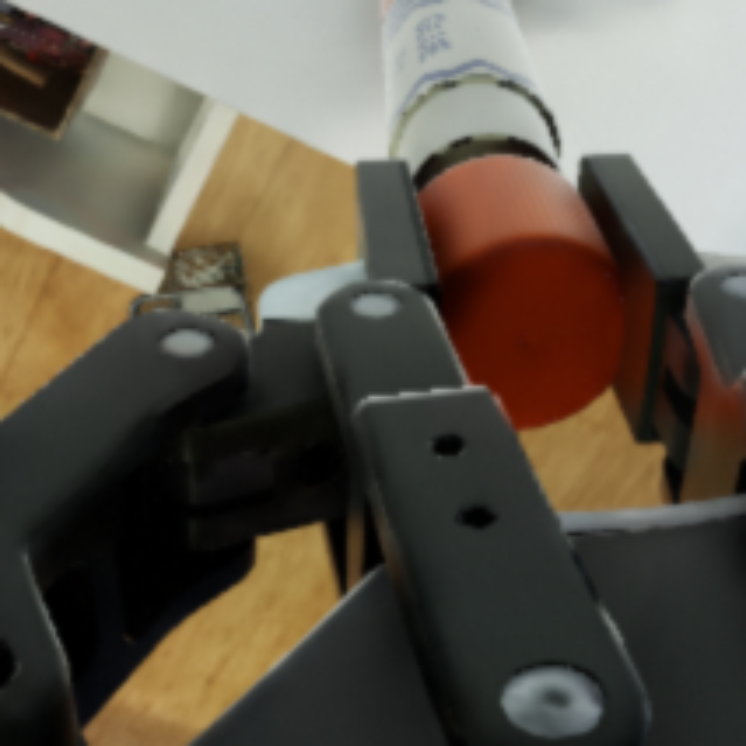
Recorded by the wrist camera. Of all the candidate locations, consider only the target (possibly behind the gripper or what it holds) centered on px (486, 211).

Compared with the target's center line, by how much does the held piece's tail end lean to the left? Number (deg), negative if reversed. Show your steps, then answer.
Leading end at (494, 248)
20 mm back along its center line: (521, 323)
If it were straight, that would be at (509, 325)
The difference has a component of 13.0 px to the right
At about 8.33 px/mm, that's 13.0 / 8.33 = 1.6 mm
Its tail end leans asin(1.6 / 20) = 5° that way, so its leading end points to the left
Answer: -5
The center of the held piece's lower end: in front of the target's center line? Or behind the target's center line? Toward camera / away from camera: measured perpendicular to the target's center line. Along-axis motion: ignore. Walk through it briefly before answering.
Leading end at (494, 248), target at (486, 211)
Gap along the axis ≈ 8.2 mm
Pushed straight on, it lands at (488, 221)
Its miss has a component of 9.7 px away from the viewer
Scale that way ≈ 6.41 px/mm
Offset = 9.7 / 6.41 = 1.5 mm
Answer: Behind
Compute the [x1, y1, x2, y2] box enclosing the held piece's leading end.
[394, 155, 592, 335]
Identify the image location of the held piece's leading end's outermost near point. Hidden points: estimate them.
(475, 157)
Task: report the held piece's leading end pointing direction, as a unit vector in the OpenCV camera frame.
[0.02, -0.34, 0.94]
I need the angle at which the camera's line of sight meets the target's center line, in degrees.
27°
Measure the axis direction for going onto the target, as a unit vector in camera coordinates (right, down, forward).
[0.09, -0.36, 0.93]
